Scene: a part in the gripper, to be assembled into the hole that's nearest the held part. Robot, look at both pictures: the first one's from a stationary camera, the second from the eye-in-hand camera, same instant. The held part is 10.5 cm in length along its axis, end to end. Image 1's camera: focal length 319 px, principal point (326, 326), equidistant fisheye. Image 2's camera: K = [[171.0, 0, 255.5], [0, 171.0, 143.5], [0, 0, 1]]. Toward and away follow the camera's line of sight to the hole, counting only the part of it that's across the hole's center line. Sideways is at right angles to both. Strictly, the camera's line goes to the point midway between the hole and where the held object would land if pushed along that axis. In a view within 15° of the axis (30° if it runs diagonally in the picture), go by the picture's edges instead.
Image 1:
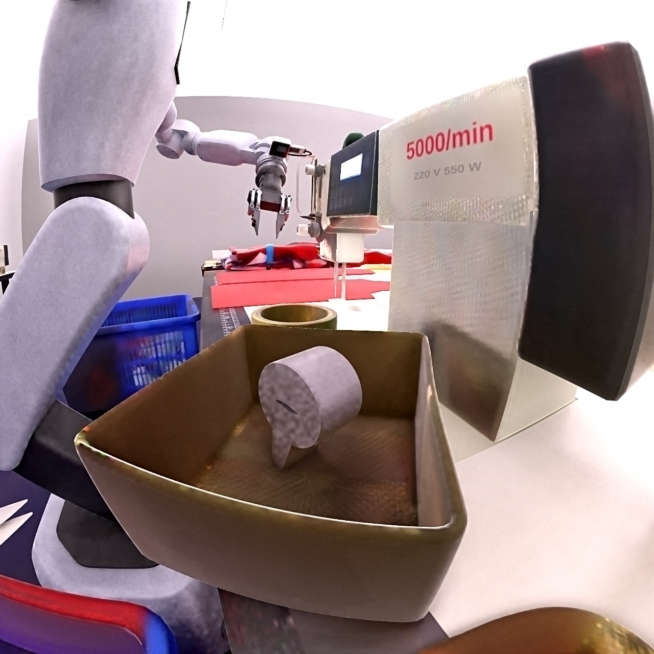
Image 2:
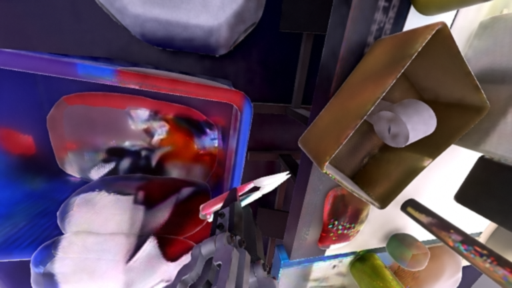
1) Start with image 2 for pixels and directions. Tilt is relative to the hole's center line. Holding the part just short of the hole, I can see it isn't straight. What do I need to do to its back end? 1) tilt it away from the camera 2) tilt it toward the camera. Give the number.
2

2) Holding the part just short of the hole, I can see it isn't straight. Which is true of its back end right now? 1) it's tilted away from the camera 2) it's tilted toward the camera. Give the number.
1

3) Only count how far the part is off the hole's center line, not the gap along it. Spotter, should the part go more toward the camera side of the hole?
No

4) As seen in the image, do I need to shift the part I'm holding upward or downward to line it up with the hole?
downward

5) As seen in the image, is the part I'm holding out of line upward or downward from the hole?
upward

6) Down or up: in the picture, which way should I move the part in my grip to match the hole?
down
